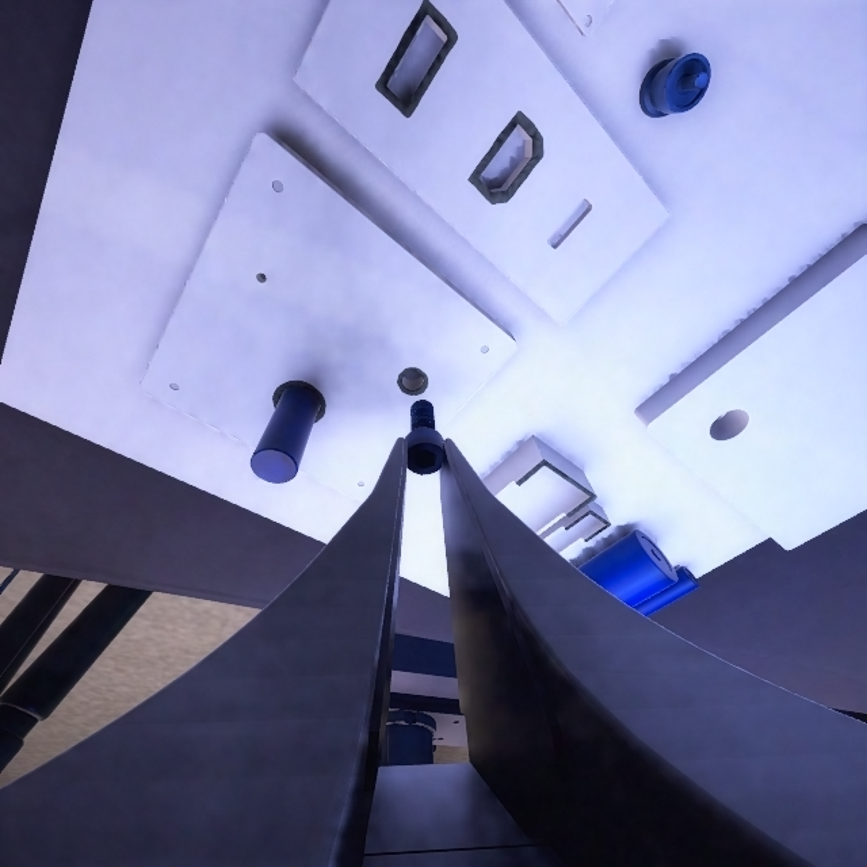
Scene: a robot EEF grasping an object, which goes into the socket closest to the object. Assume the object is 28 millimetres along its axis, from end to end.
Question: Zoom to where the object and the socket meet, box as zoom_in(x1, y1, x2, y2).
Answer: zoom_in(300, 320, 480, 500)
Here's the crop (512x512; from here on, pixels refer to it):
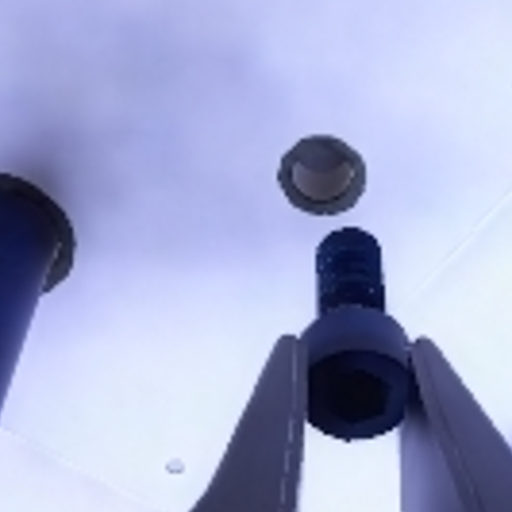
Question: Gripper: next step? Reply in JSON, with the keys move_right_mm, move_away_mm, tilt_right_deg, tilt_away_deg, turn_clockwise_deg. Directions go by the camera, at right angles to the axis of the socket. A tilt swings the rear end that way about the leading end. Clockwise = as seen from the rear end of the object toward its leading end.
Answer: {"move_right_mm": -3.1, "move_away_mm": 5.8, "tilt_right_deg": 0, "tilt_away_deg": -1, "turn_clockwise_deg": 0}
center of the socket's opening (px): (322, 176)
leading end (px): (348, 252)
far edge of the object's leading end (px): (349, 279)
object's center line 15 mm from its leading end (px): (352, 323)
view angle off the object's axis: 32°
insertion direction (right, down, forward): [-0.05, -0.57, 0.82]
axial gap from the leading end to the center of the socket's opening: 3.09 cm
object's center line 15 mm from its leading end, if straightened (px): (352, 322)
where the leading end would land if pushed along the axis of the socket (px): (342, 140)
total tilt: 1°
